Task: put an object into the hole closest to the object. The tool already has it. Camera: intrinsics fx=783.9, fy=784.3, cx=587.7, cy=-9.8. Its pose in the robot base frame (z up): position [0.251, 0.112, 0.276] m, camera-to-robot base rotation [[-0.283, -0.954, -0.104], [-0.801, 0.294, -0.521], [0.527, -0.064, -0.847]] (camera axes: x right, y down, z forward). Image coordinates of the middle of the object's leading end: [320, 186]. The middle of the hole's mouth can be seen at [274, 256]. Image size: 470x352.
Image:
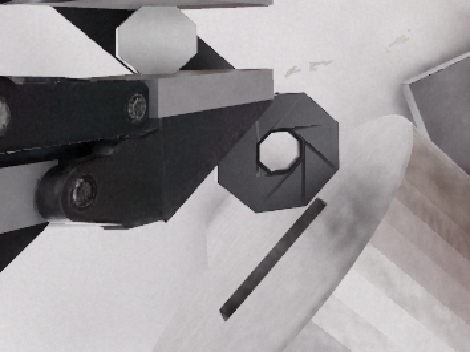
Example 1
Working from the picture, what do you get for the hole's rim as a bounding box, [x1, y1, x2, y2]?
[218, 196, 328, 323]

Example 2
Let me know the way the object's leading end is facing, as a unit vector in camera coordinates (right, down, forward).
[0.62, 0.71, 0.33]

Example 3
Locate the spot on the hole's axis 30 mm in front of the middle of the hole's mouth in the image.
[168, 174]

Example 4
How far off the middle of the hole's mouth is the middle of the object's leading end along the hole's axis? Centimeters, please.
0.36 cm

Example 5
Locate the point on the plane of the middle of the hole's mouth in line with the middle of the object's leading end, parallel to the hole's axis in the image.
[331, 195]

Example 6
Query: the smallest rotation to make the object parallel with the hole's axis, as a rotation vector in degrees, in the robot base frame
[0, 0, 0]

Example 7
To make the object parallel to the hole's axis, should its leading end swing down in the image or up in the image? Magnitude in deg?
0 degrees

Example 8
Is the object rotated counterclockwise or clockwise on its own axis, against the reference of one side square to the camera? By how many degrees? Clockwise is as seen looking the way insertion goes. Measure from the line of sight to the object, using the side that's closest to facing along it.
Counterclockwise, 3 degrees

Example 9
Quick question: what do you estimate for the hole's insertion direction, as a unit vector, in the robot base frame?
[-0.88, -0.47, 0.00]

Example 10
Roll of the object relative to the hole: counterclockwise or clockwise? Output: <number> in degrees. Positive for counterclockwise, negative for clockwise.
0

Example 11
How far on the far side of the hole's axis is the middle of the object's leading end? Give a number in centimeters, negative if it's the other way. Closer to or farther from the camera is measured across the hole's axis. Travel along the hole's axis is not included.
-0.33

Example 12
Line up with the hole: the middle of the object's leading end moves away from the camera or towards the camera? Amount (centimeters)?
Away, 0.33 cm

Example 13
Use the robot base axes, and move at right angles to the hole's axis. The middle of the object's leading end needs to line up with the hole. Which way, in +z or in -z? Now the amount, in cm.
-z, 0.32 cm
